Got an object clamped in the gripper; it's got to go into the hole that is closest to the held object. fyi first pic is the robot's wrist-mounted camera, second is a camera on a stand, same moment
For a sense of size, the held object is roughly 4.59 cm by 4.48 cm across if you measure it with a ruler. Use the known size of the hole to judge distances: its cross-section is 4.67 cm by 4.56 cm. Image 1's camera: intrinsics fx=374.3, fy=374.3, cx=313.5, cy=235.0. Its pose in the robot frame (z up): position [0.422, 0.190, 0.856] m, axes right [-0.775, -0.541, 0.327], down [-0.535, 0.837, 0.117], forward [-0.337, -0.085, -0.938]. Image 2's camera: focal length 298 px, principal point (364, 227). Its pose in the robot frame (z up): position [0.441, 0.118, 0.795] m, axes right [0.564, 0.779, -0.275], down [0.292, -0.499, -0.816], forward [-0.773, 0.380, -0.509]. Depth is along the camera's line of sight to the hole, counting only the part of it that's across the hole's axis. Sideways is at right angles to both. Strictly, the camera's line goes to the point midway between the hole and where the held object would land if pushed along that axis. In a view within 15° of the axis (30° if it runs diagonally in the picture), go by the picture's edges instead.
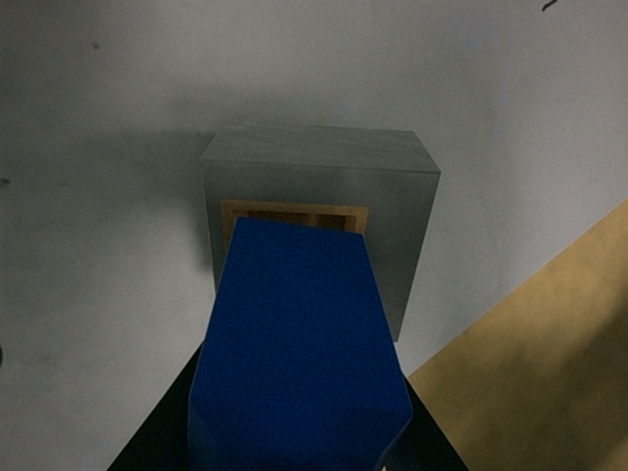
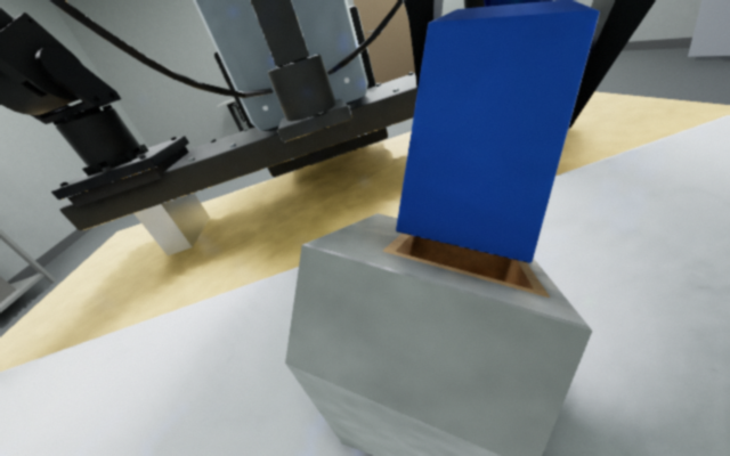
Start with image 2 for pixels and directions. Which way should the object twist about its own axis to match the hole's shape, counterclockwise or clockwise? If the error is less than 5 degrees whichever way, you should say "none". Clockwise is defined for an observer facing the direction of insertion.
Counterclockwise
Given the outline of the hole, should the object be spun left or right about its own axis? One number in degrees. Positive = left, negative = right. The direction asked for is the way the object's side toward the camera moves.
-8
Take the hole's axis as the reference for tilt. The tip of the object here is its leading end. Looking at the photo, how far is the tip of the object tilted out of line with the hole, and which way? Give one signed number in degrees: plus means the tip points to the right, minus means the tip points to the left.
3°
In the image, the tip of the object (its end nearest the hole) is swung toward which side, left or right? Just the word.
right
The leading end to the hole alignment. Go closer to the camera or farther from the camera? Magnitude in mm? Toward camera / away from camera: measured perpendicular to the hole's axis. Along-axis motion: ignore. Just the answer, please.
0.1 mm farther
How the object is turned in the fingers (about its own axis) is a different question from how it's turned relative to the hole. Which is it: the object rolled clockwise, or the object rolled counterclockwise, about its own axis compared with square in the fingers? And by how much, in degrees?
9 degrees clockwise
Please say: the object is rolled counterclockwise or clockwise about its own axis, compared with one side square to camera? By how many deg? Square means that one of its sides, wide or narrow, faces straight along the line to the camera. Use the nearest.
6 degrees clockwise
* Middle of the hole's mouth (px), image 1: (292, 261)
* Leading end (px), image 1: (291, 273)
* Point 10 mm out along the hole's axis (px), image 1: (291, 277)
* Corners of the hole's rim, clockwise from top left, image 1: (231, 209), (356, 215), (344, 305), (238, 300)
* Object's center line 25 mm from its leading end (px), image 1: (291, 320)
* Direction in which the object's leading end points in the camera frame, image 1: [-0.04, -0.54, 0.84]
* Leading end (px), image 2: (466, 235)
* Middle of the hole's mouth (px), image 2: (461, 253)
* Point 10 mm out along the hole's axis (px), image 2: (467, 230)
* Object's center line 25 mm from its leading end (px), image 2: (479, 173)
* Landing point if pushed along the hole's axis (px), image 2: (461, 253)
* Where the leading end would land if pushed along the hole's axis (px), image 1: (292, 261)
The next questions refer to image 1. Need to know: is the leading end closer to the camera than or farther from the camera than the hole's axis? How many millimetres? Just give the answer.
0.1 mm closer
